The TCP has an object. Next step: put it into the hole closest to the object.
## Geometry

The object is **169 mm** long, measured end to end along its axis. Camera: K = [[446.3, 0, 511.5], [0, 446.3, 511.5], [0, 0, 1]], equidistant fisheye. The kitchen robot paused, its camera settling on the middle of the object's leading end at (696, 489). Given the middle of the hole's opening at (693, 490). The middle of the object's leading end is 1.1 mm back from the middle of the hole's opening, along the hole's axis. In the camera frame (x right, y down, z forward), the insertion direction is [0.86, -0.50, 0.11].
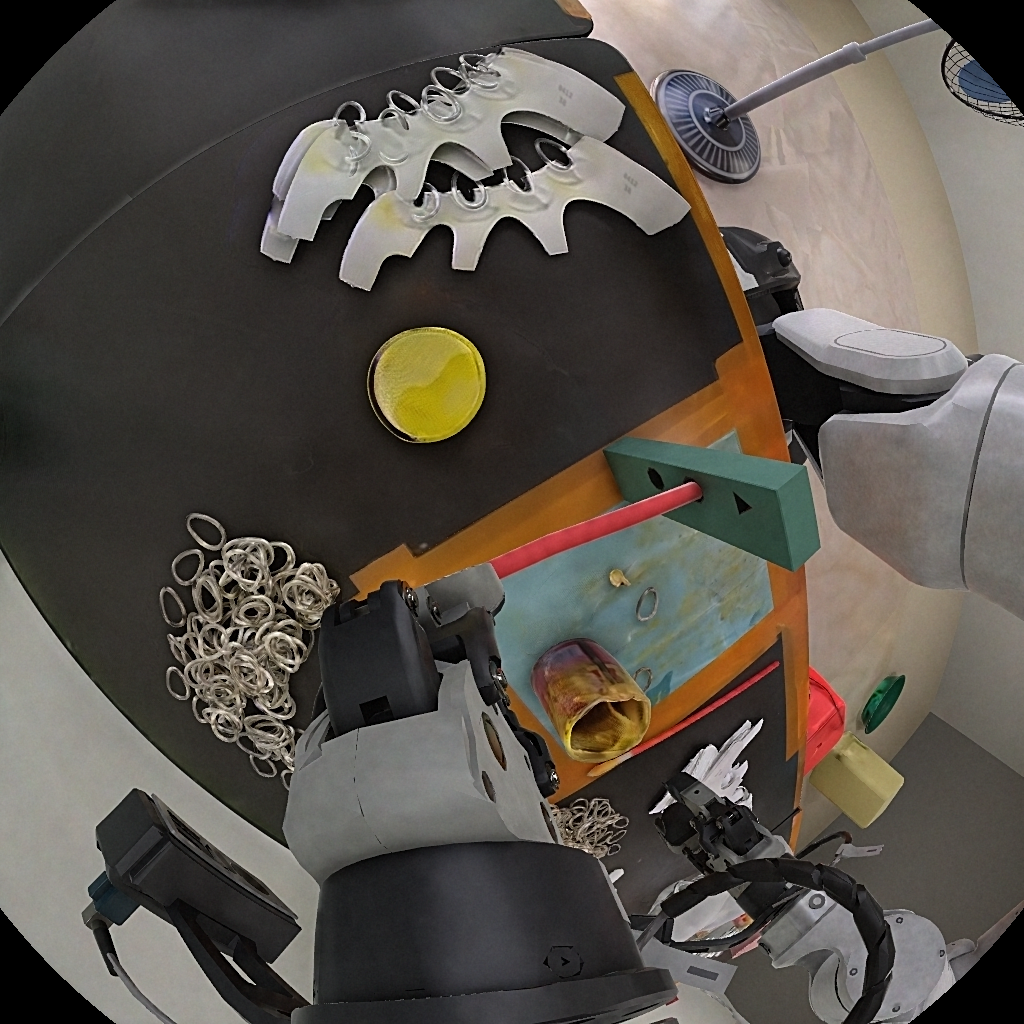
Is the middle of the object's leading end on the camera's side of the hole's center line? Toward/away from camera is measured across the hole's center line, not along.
yes
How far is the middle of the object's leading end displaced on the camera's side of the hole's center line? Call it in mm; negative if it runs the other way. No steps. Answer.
5.1
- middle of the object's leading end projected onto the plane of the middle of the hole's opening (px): (698, 488)
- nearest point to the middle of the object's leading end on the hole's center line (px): (691, 491)
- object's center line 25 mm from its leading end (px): (655, 509)
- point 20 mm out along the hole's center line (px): (662, 510)
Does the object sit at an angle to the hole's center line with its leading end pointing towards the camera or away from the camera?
away
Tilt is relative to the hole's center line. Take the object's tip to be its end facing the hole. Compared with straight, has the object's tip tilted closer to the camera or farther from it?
Farther from the camera.
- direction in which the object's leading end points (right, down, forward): [0.91, -0.38, 0.17]
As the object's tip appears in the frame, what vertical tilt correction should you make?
Tip tilted up
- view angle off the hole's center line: 62°
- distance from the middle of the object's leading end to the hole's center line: 5.2 mm
